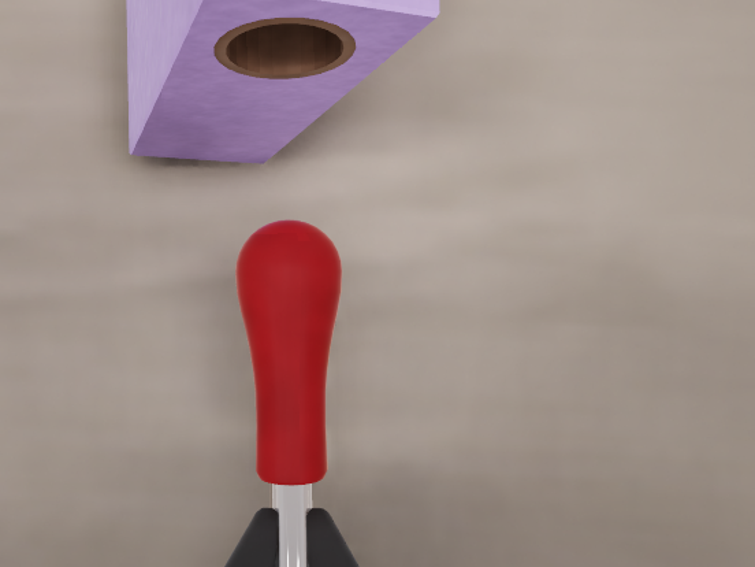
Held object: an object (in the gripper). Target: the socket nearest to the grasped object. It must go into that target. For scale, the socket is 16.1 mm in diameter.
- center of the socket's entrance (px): [284, 51]
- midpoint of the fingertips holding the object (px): [293, 538]
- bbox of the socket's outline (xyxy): [226, 23, 343, 74]
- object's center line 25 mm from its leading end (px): [290, 391]
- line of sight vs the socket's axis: 66.5°
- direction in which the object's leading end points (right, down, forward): [-0.02, -1.00, -0.10]

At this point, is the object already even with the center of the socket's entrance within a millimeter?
no
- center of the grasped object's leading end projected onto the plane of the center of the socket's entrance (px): [284, 65]

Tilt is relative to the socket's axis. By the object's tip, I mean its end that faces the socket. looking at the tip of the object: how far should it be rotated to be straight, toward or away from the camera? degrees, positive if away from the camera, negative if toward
+6.7°

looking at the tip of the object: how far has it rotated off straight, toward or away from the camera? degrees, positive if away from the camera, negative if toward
-6.7°

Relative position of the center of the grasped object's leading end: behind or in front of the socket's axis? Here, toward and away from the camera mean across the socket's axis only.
behind

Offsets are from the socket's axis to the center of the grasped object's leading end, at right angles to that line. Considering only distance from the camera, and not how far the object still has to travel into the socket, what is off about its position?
It is too far from the camera
